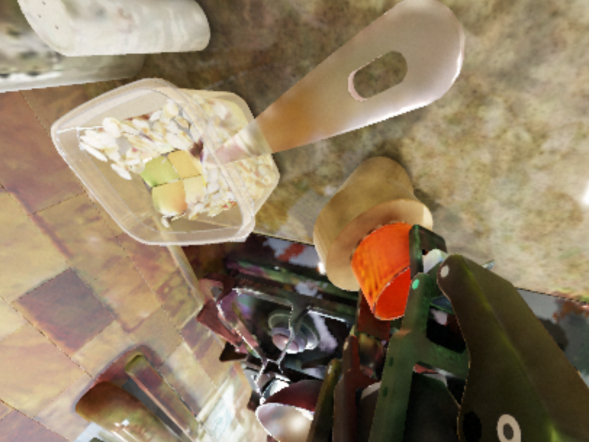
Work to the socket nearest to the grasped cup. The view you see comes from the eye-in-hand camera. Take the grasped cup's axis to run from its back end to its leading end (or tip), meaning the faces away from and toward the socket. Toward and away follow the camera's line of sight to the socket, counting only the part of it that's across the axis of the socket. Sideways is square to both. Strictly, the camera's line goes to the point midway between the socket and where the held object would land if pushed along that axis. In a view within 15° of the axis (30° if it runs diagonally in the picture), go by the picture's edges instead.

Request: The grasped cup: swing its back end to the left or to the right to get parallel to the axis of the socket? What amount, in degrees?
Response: 0 deg
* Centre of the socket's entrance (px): (383, 249)
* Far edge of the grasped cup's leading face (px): (395, 265)
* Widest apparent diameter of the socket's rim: 73 px
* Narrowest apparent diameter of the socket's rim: 43 px
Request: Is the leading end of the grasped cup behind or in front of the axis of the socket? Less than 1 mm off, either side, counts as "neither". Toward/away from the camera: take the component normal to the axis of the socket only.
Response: In front
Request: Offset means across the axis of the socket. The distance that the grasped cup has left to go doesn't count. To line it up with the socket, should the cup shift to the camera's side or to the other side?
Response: the other side
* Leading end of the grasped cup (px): (384, 249)
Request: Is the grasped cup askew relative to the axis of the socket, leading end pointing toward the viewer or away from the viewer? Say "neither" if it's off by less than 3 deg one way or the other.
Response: neither
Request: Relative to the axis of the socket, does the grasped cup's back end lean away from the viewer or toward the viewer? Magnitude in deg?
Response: Away, 1 deg
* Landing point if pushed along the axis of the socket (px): (379, 243)
